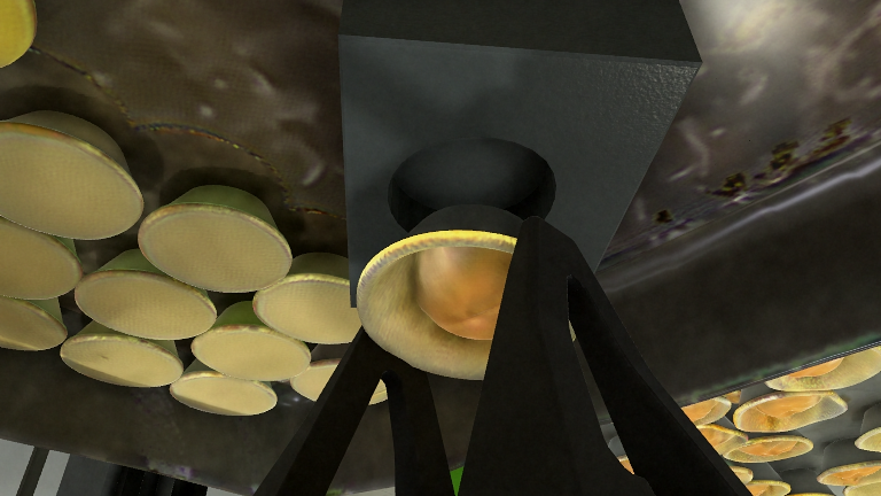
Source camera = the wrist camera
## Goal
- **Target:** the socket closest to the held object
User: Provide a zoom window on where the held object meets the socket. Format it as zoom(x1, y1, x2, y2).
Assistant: zoom(320, 30, 690, 400)
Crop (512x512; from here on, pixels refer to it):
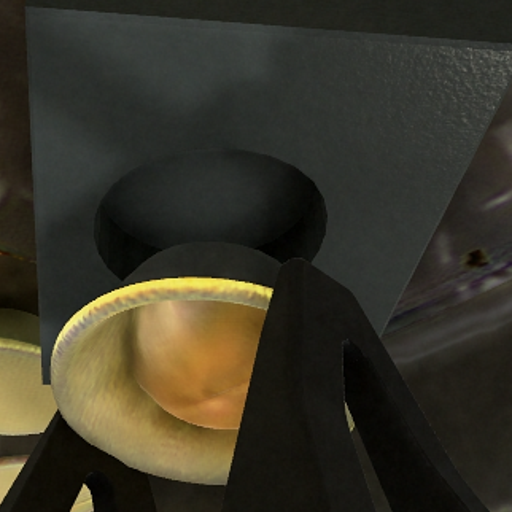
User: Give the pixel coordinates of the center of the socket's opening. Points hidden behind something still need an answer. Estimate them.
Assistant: (211, 234)
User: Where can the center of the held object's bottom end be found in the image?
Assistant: (215, 303)
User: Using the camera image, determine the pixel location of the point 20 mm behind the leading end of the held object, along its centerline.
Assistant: (207, 389)
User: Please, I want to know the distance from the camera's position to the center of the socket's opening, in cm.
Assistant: 17.3 cm
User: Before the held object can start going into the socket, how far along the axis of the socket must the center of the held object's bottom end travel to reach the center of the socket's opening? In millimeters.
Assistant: 17 mm
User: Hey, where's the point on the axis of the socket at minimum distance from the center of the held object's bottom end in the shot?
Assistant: (214, 304)
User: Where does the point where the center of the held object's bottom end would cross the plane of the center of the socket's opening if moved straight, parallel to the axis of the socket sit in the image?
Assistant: (212, 232)
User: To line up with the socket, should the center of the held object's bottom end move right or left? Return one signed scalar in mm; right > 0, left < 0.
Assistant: 0
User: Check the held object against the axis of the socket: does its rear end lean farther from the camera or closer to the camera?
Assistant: Closer
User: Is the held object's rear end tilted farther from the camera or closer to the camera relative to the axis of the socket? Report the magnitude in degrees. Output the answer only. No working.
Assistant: Closer, 7°
